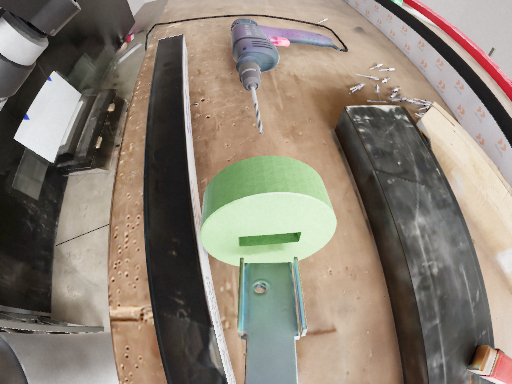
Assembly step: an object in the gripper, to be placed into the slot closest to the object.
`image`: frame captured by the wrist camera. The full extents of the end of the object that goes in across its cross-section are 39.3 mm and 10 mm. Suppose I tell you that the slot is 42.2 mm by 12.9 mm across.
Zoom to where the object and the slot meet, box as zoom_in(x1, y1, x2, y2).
zoom_in(200, 194, 390, 384)
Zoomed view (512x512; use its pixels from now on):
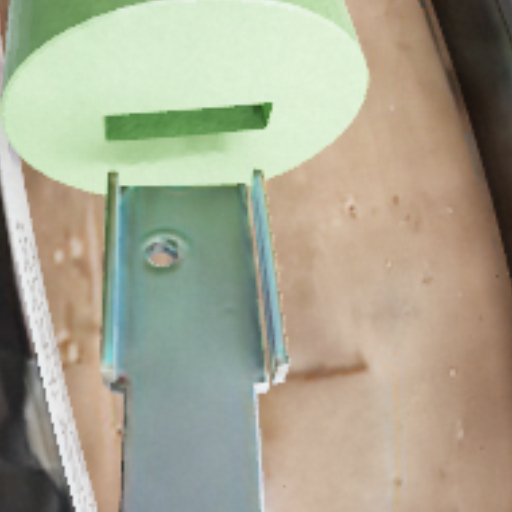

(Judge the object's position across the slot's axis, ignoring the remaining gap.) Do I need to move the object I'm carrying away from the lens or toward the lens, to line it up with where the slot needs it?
I need to move it toward the lens.

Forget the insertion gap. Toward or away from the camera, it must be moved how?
Toward the camera

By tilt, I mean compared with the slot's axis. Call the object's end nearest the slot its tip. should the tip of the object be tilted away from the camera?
no

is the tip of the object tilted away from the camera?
yes

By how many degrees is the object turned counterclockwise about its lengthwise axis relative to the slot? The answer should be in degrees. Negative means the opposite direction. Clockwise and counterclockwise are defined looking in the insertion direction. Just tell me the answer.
+1

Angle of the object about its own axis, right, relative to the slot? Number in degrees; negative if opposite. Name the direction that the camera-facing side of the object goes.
-1
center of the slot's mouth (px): (187, 123)
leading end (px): (184, 180)
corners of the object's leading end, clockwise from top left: (106, 169), (261, 164), (258, 189), (110, 193)
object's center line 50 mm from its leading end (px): (191, 359)
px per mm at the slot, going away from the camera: 2.0
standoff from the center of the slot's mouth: 10 mm
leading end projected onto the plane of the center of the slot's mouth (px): (180, 146)
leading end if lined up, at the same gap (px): (192, 158)
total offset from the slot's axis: 12 mm
